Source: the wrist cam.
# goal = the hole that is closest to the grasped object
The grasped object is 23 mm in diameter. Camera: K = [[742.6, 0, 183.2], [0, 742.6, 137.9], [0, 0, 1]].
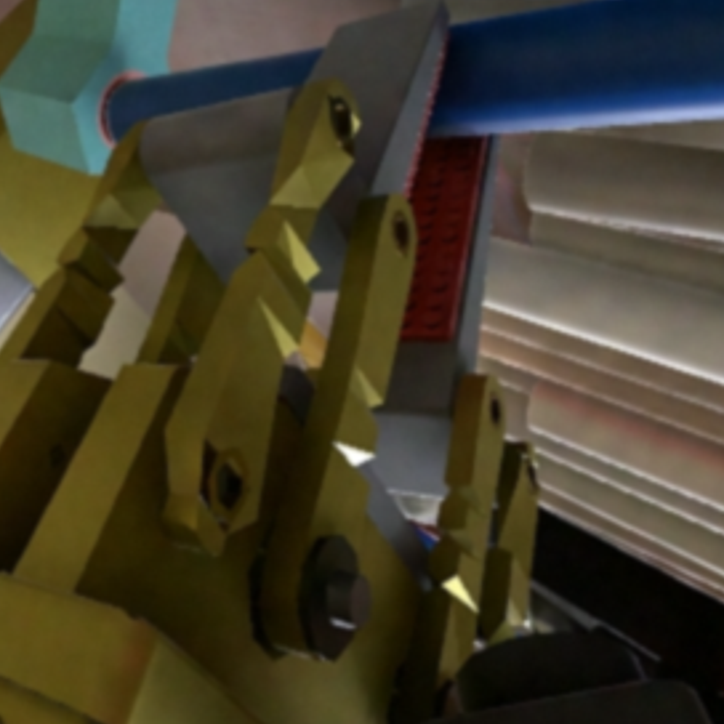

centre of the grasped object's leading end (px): (133, 118)
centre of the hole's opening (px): (129, 112)
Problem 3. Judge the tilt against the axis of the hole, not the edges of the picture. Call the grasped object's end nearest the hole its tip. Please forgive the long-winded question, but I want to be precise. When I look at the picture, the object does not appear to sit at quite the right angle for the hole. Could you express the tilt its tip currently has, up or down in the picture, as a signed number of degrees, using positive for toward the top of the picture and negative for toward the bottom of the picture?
-13°
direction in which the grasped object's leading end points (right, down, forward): [-0.72, 0.06, 0.69]
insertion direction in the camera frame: [-0.72, -0.18, 0.67]
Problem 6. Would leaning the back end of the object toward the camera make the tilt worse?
Yes
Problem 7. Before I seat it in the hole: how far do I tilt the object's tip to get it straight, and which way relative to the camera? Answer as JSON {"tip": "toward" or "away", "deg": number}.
{"tip": "toward", "deg": 3}
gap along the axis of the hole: 9.8 mm
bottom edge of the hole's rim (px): (121, 148)
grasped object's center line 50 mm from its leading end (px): (265, 102)
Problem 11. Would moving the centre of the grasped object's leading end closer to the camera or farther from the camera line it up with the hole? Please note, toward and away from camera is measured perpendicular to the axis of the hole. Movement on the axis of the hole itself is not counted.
farther
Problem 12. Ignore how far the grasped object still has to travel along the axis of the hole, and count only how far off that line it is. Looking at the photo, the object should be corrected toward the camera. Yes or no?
No
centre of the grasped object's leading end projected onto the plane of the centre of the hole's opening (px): (111, 113)
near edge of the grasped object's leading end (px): (103, 112)
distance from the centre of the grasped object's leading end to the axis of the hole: 7.5 mm
